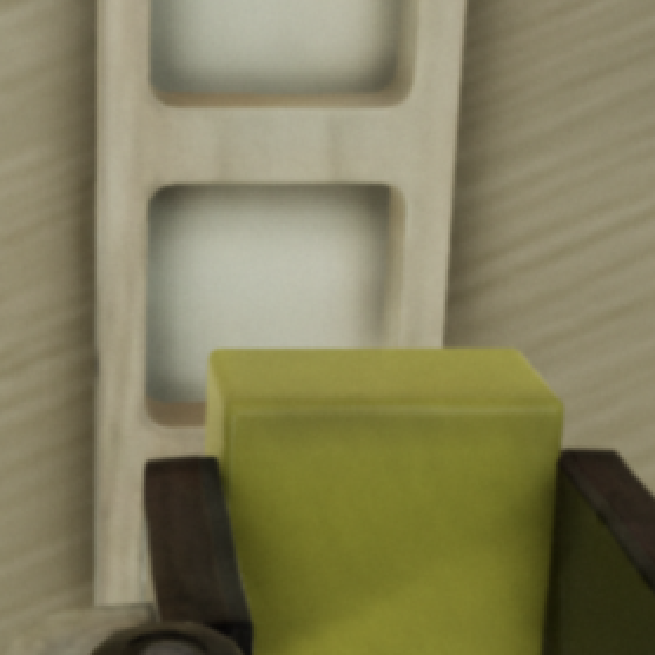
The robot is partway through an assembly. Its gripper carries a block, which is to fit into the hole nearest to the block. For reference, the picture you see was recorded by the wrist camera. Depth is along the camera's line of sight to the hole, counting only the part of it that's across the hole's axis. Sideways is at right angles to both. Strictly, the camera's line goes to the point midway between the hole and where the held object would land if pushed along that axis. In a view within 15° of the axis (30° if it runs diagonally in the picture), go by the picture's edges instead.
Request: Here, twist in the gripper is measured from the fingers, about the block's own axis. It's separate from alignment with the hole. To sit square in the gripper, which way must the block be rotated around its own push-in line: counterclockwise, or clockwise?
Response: It must be rotated counterclockwise, by 2 degrees.

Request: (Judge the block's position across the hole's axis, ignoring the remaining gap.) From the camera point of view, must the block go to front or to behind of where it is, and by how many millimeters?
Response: To behind, 10.9 mm

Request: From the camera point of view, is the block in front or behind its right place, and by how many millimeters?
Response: In front, 10.9 mm

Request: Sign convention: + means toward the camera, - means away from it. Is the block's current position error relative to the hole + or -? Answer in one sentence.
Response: The error is +.
